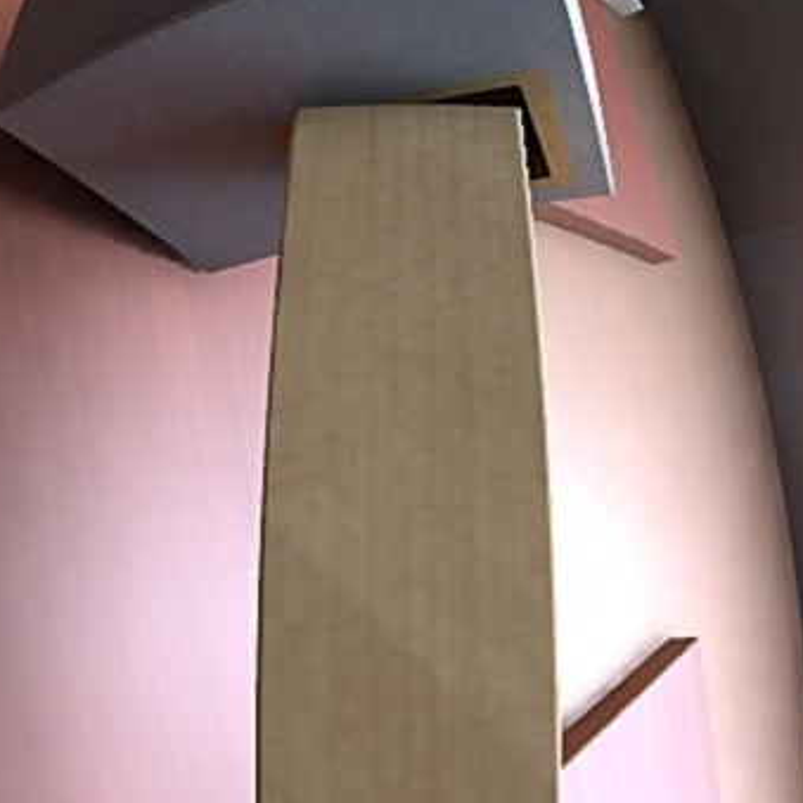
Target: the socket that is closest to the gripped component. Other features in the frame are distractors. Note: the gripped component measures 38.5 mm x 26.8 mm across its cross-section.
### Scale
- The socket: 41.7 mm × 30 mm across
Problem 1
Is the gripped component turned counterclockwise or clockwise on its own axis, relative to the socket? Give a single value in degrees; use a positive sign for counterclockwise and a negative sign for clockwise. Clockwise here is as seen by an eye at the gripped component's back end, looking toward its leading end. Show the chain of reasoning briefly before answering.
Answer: Across its leading end, its midline runs from (302, 156) to (511, 156)
Matched to the socket, that would run from (311, 178) to (509, 132)
So it's rolled about 20° clockwise
=> -20

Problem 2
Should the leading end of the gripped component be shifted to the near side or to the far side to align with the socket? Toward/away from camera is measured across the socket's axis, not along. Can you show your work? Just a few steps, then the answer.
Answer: Leading end at (406, 153), socket at (429, 153)
Gap along the axis ≈ 3.6 mm
Pushed straight in, it lands at (406, 139)
Its miss has a component of 14.2 px to the near side
Scale that way ≈ 3.1 px/mm
Offset = 14.2 / 3.1 = 4.6 mm
=> far side

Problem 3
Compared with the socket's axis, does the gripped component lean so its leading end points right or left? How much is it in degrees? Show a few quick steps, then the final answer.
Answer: Leading end at (406, 153)
50 mm back along its center line: (406, 384)
If it were straight, that would be at (411, 397)
The difference has a component of 3.7 px left
At about 6.32 px/mm, that's 3.7 / 6.32 = 0.6 mm
Its back end leans asin(0.6 / 50) = 1° that way, so its leading end points right
=> 1° right

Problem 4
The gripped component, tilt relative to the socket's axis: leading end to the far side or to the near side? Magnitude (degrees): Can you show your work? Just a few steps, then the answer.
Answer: Leading end at (406, 153)
50 mm back along its center line: (406, 384)
If it were straight, that would be at (411, 397)
The difference has a component of 11.1 px to the near side
At about 2.18 px/mm, that's 11.1 / 2.18 = 5.1 mm
Its back end leans asin(5.1 / 50) = 6° that way, so its leading end points to the far side
=> 6° to the far side
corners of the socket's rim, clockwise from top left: (295, 135), (519, 84), (551, 177), (358, 212)
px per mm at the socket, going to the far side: 3.0
